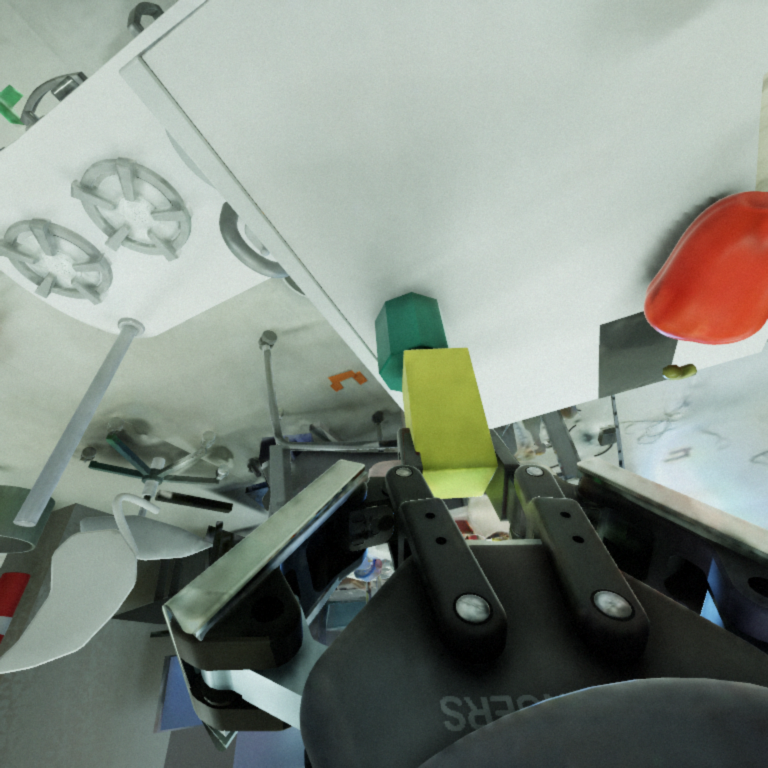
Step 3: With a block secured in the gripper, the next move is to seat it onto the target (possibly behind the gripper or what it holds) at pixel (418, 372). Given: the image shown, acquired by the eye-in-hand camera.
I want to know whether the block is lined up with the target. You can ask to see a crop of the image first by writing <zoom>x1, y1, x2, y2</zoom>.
<zoom>280, 290, 520, 530</zoom>
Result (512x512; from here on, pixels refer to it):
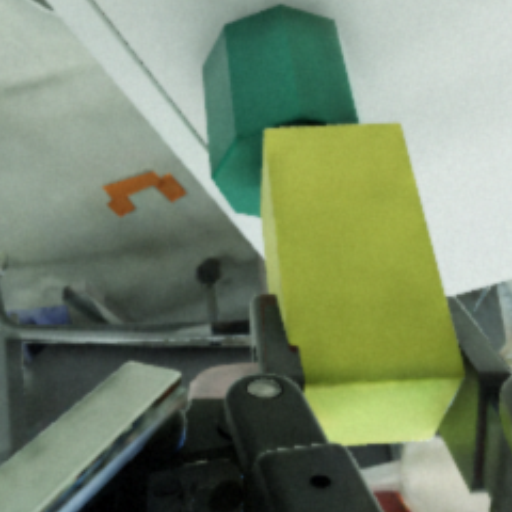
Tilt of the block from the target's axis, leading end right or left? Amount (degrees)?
1° right
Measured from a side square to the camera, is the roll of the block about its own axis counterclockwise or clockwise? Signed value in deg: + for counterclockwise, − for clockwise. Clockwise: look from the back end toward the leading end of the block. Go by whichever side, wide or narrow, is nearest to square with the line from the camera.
-12
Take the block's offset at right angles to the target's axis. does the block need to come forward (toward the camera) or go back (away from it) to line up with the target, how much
back, 5.7 mm
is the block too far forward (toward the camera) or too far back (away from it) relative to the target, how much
too far forward, 5.7 mm
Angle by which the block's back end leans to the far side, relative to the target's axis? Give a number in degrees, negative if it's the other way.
0
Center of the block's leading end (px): (326, 167)
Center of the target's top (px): (294, 175)
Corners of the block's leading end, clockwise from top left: (263, 126), (401, 120), (381, 204), (259, 210)
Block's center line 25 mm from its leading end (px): (342, 258)
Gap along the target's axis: 4.1 mm
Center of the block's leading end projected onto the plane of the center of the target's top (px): (323, 154)
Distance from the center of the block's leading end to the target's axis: 9.5 mm
